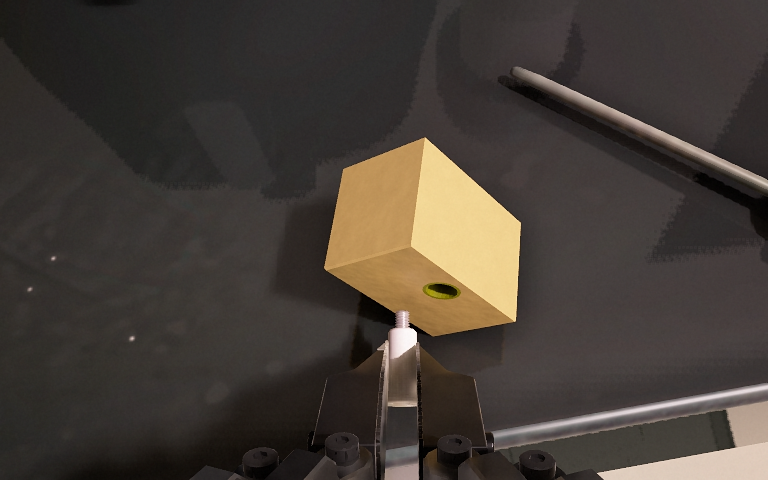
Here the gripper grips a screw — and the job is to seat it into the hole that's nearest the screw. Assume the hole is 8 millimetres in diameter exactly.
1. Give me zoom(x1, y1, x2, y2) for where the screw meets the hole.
zoom(290, 250, 510, 470)
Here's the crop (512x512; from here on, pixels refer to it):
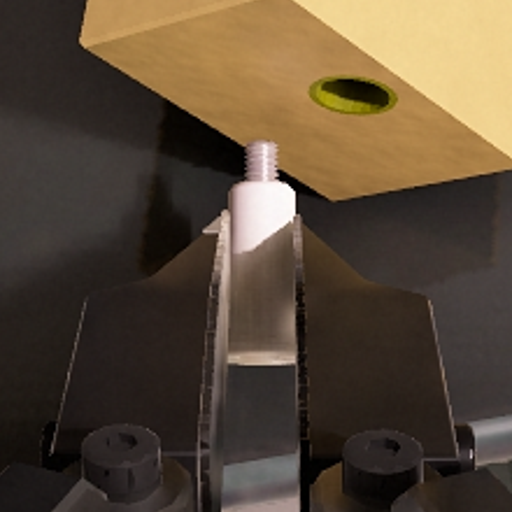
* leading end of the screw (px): (261, 141)
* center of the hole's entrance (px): (352, 95)
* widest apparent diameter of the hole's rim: 75 px
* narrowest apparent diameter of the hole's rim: 32 px
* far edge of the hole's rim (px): (350, 111)
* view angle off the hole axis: 64°
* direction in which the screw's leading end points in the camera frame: [0.01, -0.95, 0.32]
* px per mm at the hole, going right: 9.3
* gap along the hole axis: 4 mm
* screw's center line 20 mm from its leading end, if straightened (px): (238, 316)
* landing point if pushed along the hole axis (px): (265, 109)
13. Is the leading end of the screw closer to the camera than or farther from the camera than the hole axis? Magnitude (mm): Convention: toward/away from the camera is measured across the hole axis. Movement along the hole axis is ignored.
farther, 6 mm
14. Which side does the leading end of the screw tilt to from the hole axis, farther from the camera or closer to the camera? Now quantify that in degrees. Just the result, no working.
closer, 11°
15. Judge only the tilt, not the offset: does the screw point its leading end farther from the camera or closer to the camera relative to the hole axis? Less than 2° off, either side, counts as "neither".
closer
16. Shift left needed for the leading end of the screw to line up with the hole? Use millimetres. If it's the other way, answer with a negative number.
-9
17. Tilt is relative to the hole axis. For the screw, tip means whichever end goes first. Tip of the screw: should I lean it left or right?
Right.
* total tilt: 13°
